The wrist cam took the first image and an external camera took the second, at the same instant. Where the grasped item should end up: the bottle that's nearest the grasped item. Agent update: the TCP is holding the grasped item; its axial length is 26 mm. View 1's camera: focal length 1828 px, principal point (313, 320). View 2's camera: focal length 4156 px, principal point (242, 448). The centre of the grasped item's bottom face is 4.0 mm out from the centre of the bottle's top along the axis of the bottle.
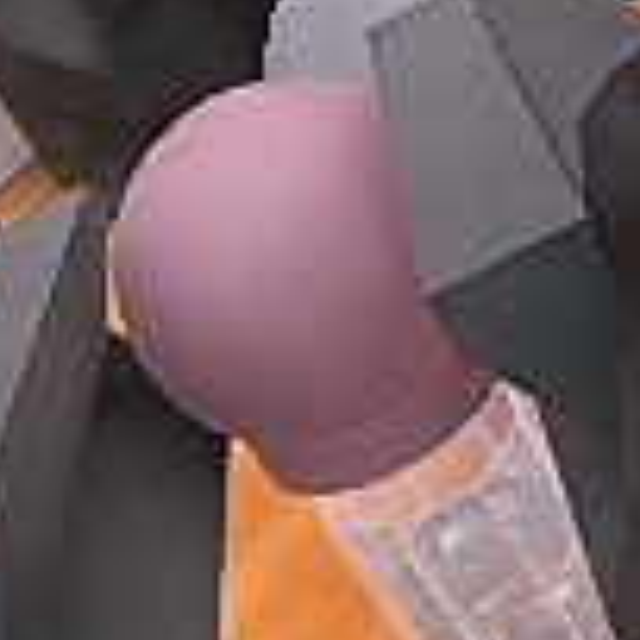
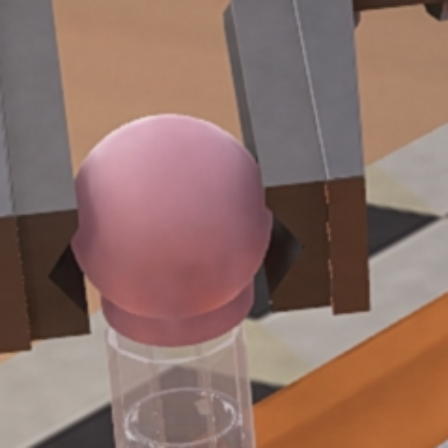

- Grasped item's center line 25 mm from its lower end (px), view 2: (162, 138)
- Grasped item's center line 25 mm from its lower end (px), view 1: (210, 120)
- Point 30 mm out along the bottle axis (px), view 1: (214, 126)
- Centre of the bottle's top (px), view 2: (174, 330)
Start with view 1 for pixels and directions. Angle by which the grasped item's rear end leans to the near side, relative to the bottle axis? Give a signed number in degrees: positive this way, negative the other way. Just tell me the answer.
-8
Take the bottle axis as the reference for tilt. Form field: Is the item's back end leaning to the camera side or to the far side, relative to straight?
The back end leans 8° to the far side.
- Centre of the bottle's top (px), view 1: (416, 439)
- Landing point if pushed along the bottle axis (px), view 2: (180, 329)
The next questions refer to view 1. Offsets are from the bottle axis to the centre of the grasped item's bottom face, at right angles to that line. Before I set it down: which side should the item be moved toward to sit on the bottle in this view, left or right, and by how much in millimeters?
Right, 0.8 millimeters
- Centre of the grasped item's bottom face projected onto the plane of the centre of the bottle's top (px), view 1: (407, 444)
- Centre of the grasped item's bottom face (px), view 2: (177, 301)
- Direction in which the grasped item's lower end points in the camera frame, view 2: [0.07, 0.77, 0.63]
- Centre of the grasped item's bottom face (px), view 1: (382, 407)
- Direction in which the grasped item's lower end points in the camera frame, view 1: [0.47, 0.78, 0.42]
